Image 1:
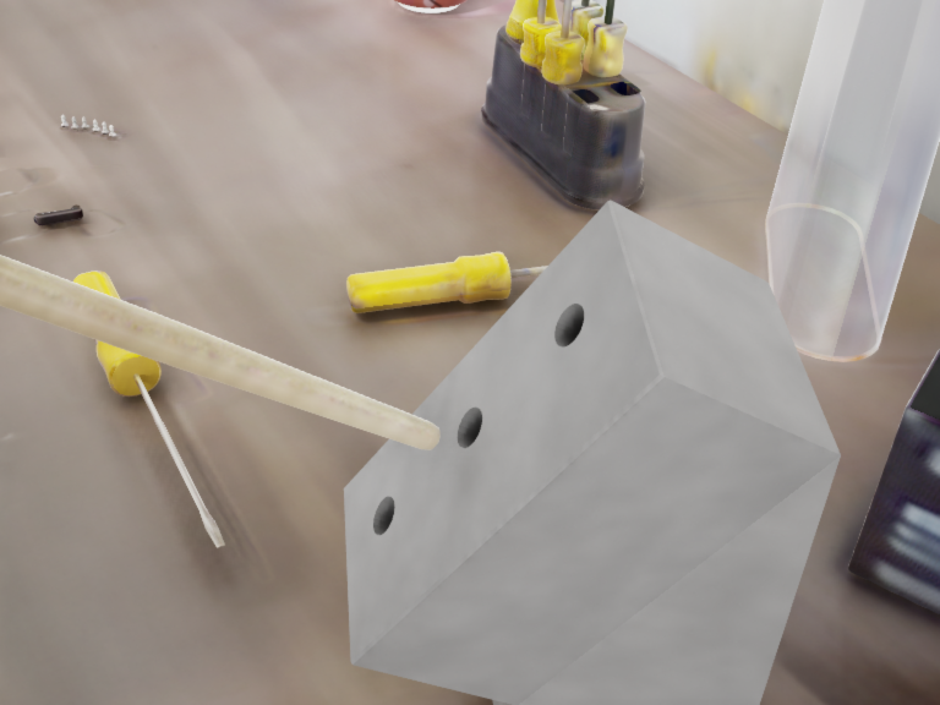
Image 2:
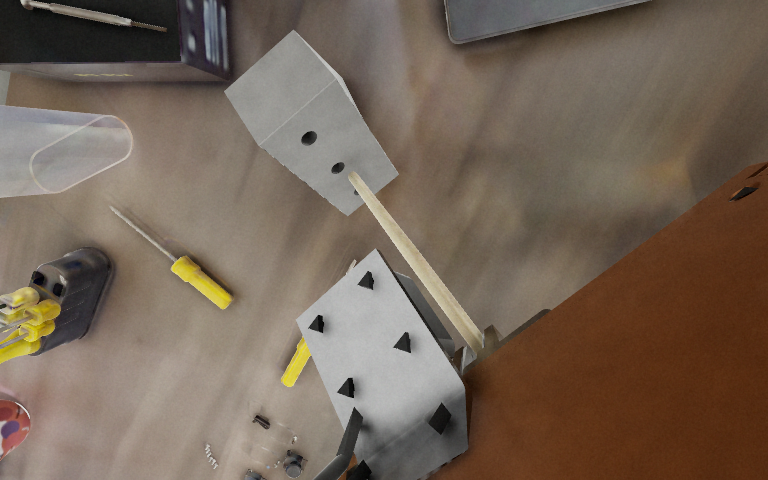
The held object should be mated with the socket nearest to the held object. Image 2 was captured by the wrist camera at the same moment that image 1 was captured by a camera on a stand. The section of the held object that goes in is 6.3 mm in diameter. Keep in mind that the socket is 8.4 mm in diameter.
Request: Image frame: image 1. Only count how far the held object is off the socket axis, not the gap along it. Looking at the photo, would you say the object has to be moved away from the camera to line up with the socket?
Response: Yes

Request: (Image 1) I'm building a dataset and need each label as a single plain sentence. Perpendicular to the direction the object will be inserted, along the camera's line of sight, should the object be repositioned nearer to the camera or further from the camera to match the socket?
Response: It should be repositioned further from the camera.

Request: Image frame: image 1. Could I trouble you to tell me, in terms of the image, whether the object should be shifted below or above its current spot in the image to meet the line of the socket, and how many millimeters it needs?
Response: Above, 4.4 mm
